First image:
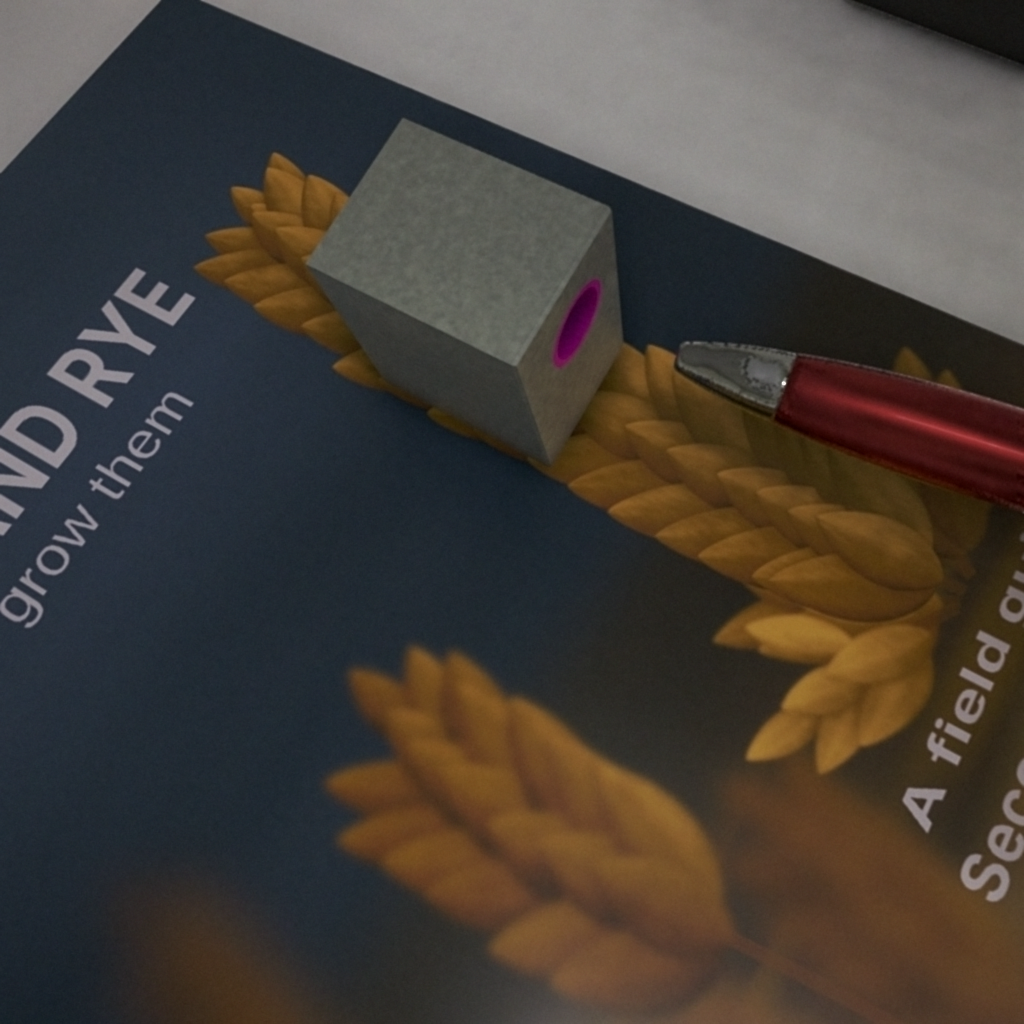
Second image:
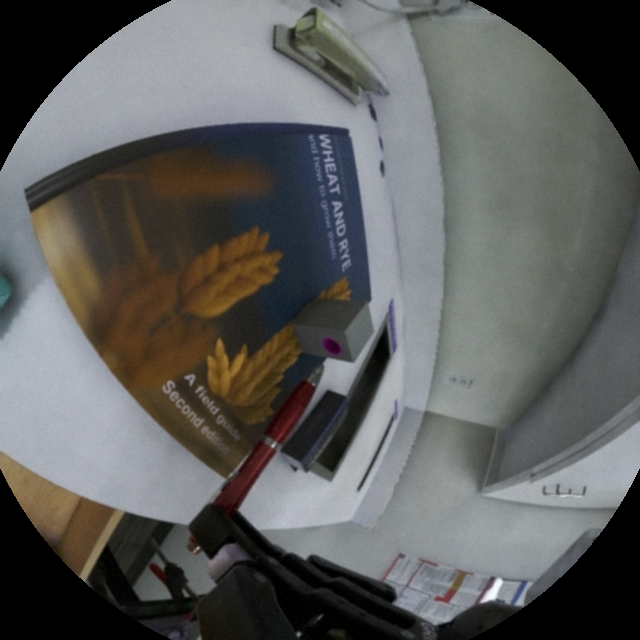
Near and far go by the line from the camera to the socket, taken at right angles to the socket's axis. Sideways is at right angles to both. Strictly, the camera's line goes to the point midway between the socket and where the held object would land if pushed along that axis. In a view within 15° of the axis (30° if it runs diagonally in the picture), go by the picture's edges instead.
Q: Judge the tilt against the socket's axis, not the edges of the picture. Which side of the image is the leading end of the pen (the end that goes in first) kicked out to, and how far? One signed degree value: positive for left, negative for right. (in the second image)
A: 5°
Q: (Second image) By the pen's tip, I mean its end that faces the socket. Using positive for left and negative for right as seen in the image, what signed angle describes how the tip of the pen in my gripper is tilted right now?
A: 5°
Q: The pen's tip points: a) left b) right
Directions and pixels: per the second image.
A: a
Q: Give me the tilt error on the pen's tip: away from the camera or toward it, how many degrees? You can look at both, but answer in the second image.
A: Toward the camera, 8°
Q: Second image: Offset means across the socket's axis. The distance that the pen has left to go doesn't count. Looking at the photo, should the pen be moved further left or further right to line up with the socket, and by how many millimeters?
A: Further left, 2.2 mm
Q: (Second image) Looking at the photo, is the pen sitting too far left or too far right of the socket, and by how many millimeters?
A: Too far right, 2.2 mm
